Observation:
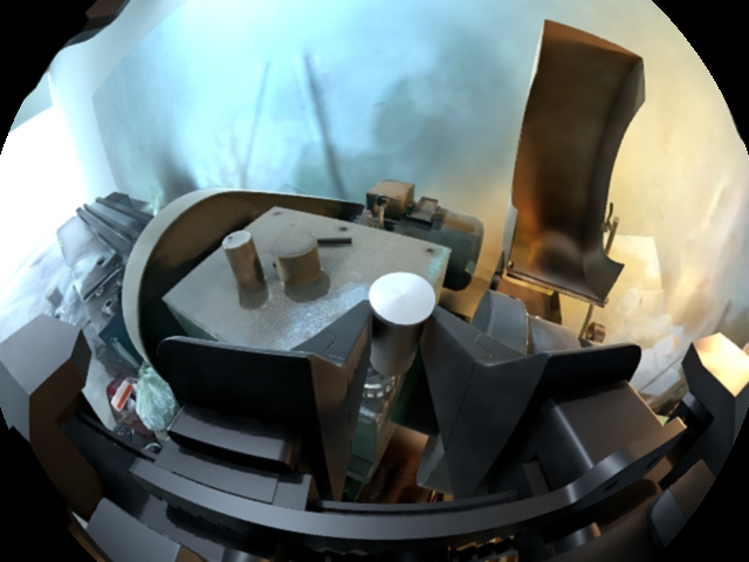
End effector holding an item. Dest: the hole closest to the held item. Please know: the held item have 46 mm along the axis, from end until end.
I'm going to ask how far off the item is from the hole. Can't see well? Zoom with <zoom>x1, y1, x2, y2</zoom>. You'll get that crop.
<zoom>300, 250, 480, 430</zoom>
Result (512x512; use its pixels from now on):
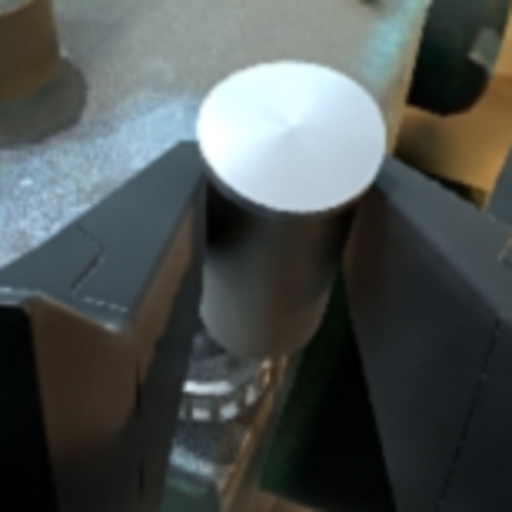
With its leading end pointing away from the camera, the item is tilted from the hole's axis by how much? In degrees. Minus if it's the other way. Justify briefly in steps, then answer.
If it were straight, the item would be seen about 31° from end-on
It's seen about 26° from end-on
Its rear end leans 31 - 26 = 5° toward the camera, so its leading end points away from the camera
Answer: 5
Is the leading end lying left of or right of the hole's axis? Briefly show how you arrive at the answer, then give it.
Leading end at [261, 304], hole at [204, 331]
Gap along the axis ≈ 12.2 mm
Pushed straight in, it lands at [257, 340]
Its miss has a component of 53.3 px right
Scale that way ≈ 5.72 px/mm
Offset = 53.3 / 5.72 = 9.3 mm
Answer: Right
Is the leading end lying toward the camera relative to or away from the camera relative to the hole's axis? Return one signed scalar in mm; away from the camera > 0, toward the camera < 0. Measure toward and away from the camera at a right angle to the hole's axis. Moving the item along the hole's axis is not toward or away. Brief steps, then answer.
Leading end at [261, 304], hole at [204, 331]
Gap along the axis ≈ 12.2 mm
Pushed straight in, it lands at [257, 340]
Its miss has a component of 5.8 px toward the camera
Scale that way ≈ 4.98 px/mm
Offset = 5.8 / 4.98 = 1.2 mm
Answer: -1.2
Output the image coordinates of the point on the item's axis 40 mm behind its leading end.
[287, 158]
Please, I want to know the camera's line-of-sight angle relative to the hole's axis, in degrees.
29°
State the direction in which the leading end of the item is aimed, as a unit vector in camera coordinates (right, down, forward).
[-0.03, 0.66, 0.75]
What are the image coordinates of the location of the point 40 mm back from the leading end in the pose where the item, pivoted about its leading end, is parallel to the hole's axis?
[278, 134]
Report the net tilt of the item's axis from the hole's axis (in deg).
5°
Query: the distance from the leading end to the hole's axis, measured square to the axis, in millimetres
9.4 mm
